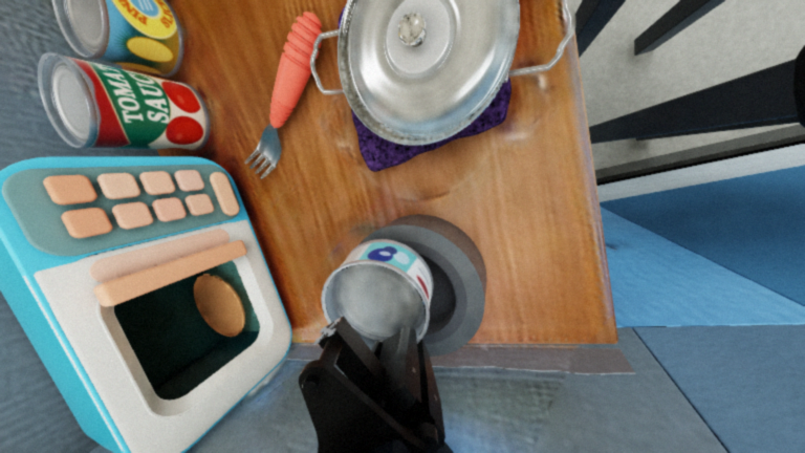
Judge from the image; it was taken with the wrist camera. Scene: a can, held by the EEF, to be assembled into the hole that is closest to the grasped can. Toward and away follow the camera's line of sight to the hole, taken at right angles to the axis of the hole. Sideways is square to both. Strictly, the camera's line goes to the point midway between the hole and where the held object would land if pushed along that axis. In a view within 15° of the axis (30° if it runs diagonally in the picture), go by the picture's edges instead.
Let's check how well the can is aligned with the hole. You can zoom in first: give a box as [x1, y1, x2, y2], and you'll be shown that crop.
[270, 160, 470, 360]
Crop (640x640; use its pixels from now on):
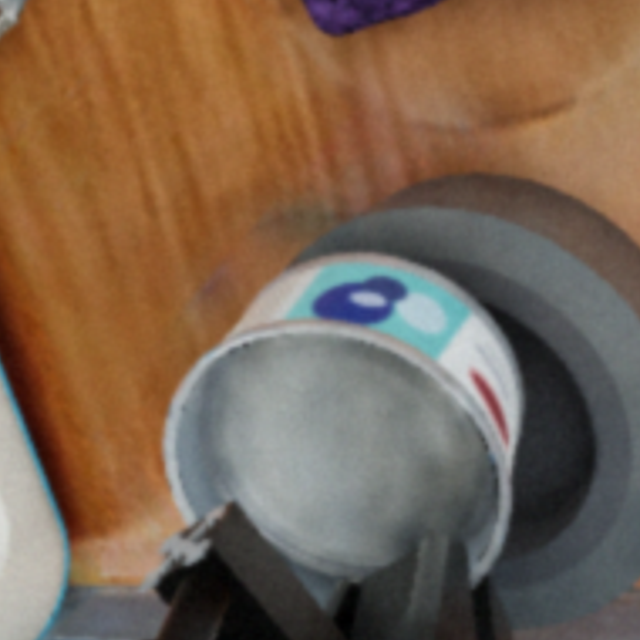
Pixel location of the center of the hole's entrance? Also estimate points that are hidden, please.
(445, 431)
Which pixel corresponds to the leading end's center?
(374, 389)
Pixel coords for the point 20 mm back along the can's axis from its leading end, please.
(348, 444)
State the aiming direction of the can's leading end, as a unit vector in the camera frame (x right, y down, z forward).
[0.19, -0.33, 0.92]
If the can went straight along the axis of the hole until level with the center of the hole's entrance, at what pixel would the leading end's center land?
(388, 373)
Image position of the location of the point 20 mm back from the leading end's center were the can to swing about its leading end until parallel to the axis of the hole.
(333, 435)
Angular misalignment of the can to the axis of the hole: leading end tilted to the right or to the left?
Left
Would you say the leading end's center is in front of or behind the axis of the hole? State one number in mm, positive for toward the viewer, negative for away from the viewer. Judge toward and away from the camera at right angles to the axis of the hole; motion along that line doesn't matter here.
2.5
